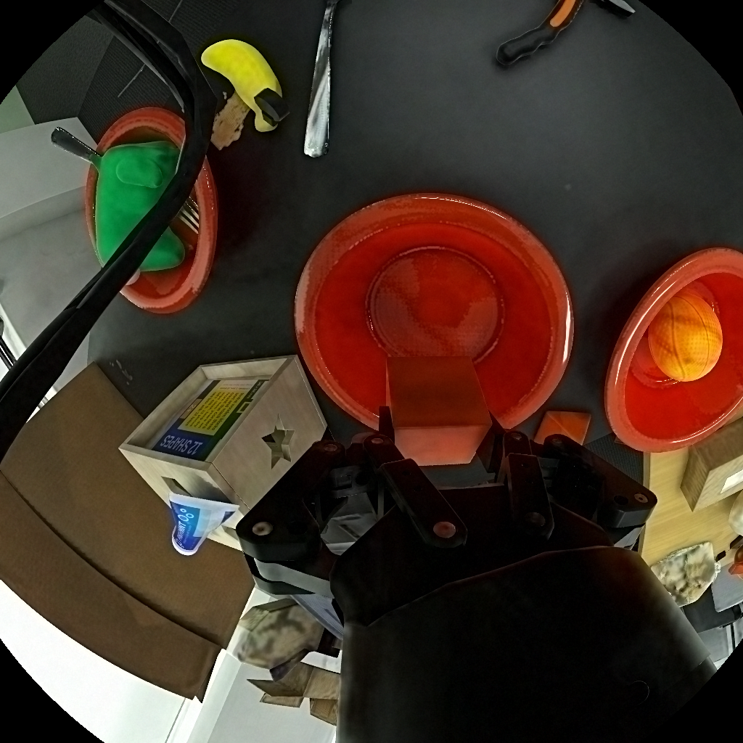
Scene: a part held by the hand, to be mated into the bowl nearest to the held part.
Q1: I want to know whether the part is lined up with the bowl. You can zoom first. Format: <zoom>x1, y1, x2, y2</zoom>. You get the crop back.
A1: <zoom>250, 170, 650, 570</zoom>
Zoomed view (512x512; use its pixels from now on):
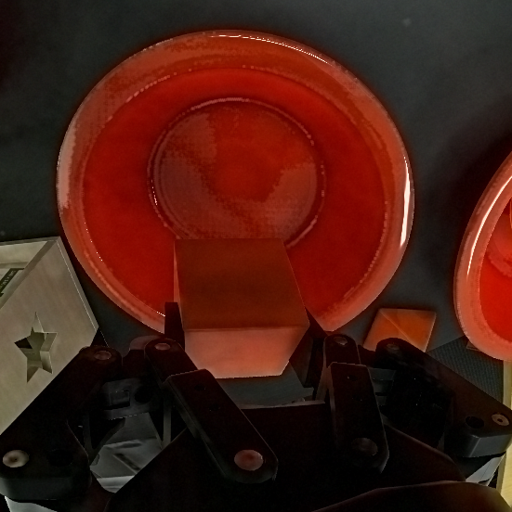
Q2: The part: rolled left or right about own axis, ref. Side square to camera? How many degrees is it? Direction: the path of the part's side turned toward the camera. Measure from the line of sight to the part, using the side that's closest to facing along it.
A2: 10° right
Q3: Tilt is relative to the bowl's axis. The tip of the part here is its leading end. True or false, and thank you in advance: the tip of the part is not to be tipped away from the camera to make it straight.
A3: False
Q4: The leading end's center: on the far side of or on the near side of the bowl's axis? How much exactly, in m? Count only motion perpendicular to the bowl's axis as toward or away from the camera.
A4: 0.0153 m to the far side
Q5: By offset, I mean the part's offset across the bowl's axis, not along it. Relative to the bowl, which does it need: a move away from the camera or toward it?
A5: toward
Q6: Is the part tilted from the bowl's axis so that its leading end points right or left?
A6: Left
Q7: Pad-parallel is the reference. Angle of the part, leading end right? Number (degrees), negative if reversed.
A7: 0
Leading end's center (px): (223, 270)
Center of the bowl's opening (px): (226, 227)
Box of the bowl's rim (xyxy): [79, 67, 385, 337]
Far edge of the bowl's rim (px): (205, 336)
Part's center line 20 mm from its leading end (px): (227, 307)
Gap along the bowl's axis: 0.0132 m
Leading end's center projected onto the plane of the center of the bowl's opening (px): (226, 254)
